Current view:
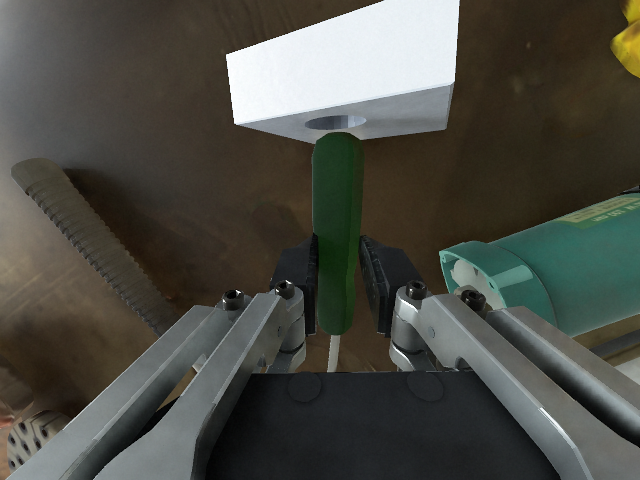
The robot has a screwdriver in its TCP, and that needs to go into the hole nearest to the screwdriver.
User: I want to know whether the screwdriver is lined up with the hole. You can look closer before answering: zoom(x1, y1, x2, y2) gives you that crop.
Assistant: zoom(190, 70, 480, 360)
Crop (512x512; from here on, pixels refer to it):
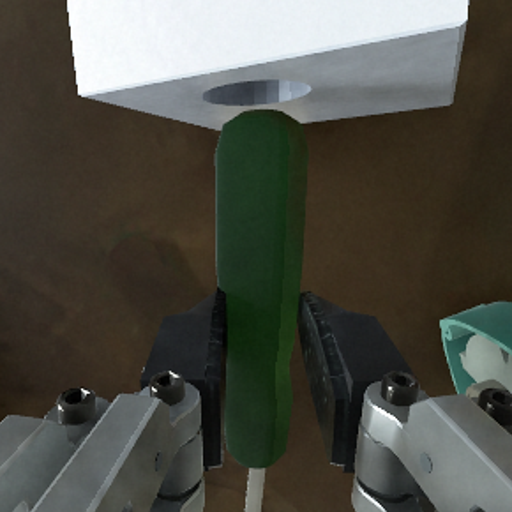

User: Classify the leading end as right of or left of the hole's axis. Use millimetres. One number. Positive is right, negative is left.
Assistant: +1.9

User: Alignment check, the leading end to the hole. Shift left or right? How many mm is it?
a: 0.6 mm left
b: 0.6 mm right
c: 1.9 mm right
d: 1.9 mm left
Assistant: d

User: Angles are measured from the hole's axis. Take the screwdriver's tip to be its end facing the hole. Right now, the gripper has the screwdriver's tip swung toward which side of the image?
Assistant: Right

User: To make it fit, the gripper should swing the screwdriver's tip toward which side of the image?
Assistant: Left

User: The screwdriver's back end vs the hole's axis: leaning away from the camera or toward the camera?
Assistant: Toward

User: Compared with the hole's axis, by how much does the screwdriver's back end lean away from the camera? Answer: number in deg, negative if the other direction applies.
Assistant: -3

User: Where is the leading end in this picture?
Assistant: (263, 114)

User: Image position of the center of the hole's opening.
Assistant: (255, 94)

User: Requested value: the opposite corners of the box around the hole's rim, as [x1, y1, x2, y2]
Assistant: [200, 79, 311, 105]

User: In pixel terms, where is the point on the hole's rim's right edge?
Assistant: (311, 90)

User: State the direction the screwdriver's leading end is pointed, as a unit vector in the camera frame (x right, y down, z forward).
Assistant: [0.03, -0.98, -0.18]

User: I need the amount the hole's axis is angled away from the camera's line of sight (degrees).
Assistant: 78 deg

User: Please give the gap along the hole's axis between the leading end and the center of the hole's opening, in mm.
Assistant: 4.8 mm

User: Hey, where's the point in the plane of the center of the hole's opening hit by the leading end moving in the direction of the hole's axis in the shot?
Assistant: (263, 94)
